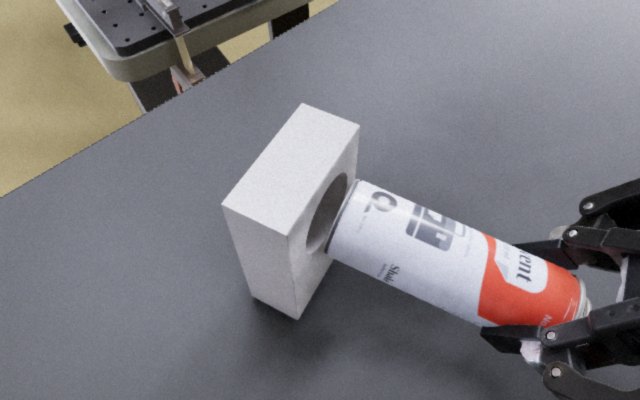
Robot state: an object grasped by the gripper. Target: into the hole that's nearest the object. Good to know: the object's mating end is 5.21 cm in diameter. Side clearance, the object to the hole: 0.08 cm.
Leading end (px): (339, 215)
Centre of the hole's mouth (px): (327, 213)
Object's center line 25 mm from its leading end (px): (376, 232)
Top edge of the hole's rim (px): (345, 173)
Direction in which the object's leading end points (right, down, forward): [-0.90, -0.41, 0.13]
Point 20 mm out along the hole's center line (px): (357, 227)
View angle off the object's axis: 86 deg
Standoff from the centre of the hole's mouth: 5 mm
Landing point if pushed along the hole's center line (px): (333, 212)
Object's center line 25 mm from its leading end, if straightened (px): (376, 231)
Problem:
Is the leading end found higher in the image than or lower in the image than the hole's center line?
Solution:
Higher
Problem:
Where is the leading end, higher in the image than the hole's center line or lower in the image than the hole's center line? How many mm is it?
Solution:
Higher, 2 mm
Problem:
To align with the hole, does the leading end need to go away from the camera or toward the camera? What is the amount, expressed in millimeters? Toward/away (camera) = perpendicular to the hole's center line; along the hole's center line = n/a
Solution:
Hard to tell from this view: probably between 18 mm toward and 7 mm toward. A closer look or another angle would help.
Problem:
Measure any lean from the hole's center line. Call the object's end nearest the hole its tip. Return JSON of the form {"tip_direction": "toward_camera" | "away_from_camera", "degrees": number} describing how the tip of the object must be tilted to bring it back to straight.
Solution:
{"tip_direction": "away_from_camera", "degrees": 8}
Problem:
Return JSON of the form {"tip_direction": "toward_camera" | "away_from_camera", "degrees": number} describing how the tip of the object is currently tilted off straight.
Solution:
{"tip_direction": "toward_camera", "degrees": 8}
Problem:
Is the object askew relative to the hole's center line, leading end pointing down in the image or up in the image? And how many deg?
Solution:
0 deg
